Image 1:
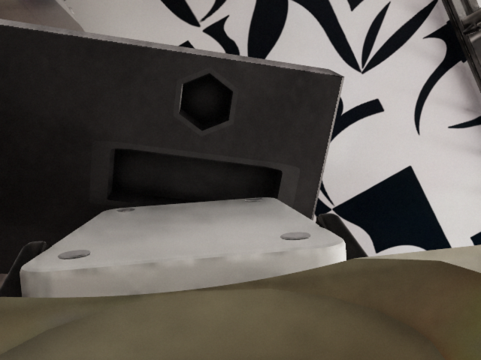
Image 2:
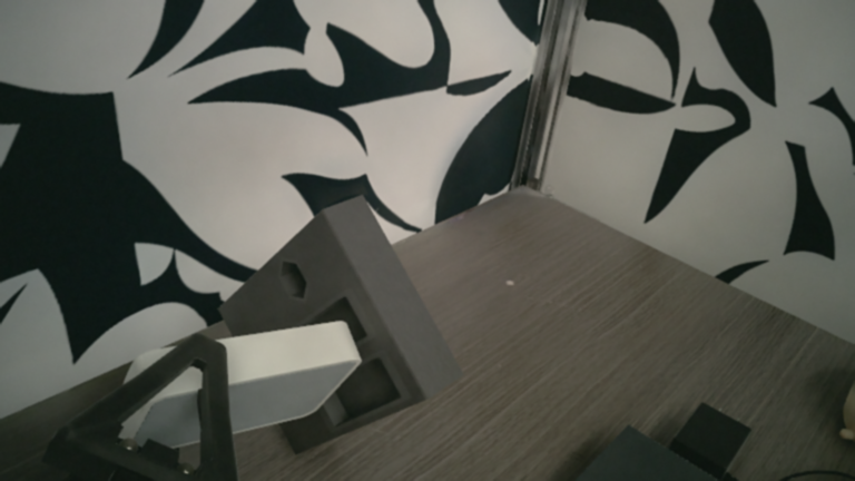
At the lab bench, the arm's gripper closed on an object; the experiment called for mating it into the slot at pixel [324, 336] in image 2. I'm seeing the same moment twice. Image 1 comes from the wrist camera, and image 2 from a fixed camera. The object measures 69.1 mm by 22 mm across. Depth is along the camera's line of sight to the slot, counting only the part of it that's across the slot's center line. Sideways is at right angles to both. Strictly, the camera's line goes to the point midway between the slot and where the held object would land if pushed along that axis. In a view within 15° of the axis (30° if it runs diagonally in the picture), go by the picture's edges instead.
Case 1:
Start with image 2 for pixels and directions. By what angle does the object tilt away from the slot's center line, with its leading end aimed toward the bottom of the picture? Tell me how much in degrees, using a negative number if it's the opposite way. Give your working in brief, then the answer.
Leading end at [331, 369]
50 mm back along its center line: [240, 387]
If it were straight, that would be at [250, 414]
The difference has a component of 28.7 px toward the top of the picture
At about 2.12 px/mm, that's 28.7 / 2.12 = 13.5 mm
Its back end leans asin(13.5 / 50) = 16° that way, so its leading end points toward the bottom of the picture
Final answer: 16

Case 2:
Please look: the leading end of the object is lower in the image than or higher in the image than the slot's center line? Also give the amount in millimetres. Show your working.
Leading end at [331, 369], slot at [324, 336]
Gap along the axis ≈ 6.4 mm
Pushed straight in, it lands at [340, 363]
Its miss has a component of 32.0 px toward the bottom of the picture
Scale that way ≈ 1.91 px/mm
Offset = 32.0 / 1.91 = 16.8 mm
Final answer: 16.8 mm lower

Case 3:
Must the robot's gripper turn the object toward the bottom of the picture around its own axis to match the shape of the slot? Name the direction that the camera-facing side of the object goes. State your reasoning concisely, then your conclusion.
Across its leading end, its midline runs from [324, 350] to [338, 387]
Matched to the slot, that would run from [326, 349] to [336, 389]
So it's rolled about 11° toward the top of the picture
Final answer: Yes

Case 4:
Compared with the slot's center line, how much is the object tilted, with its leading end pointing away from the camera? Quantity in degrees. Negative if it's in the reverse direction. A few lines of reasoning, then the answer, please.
If it were straight, the object would be seen about 59° from end-on
It's seen about 60° from end-on
Its back end leans 60 - 59 = 1° further from the camera, so its leading end points nearer to the camera
Final answer: -1

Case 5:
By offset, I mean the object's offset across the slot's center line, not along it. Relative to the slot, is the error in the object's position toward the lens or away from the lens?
Toward the lens

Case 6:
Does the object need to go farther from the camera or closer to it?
Farther from the camera, by 1.8 mm.
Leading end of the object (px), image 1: [192, 228]
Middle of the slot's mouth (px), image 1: [195, 184]
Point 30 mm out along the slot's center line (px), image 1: [192, 213]
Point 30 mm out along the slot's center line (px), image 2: [278, 360]
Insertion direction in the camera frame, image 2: [0.67, -0.31, 0.68]
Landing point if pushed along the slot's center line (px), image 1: [193, 221]

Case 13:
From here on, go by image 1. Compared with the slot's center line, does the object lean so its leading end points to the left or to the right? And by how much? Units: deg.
0°

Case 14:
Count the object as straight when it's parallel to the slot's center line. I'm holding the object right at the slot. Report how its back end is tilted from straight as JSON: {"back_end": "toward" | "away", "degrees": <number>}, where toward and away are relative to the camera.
{"back_end": "toward", "degrees": 16}

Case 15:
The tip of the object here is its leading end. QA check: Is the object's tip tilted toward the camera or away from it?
The tip is tilted 16° away from the camera.
